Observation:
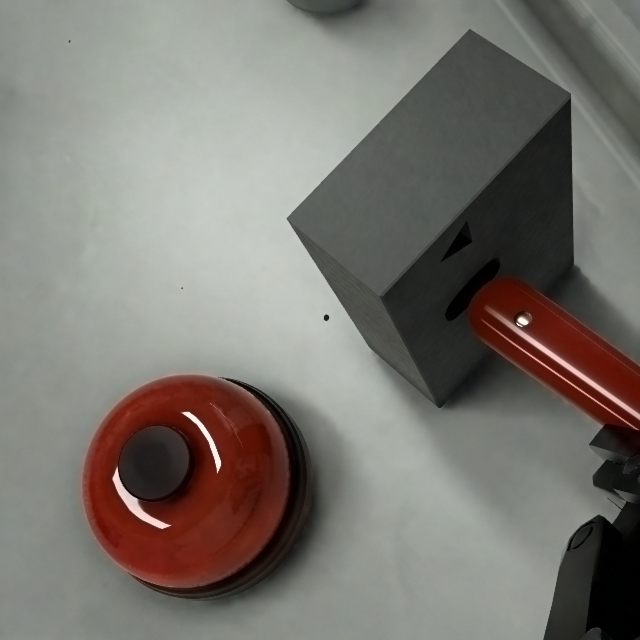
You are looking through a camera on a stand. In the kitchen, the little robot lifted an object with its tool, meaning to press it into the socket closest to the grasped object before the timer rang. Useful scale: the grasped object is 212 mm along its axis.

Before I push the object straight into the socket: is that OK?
Not yet. Tilt the object's tail end 2 degrees toward the bottom of the picture and 9 degrees away from the viewer, pivoting on its leading end. Then guide it straight in.
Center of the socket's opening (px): (473, 289)
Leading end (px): (478, 293)
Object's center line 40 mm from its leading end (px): (598, 379)
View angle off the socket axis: 72 degrees
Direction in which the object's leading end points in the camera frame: [-0.63, -0.54, 0.56]
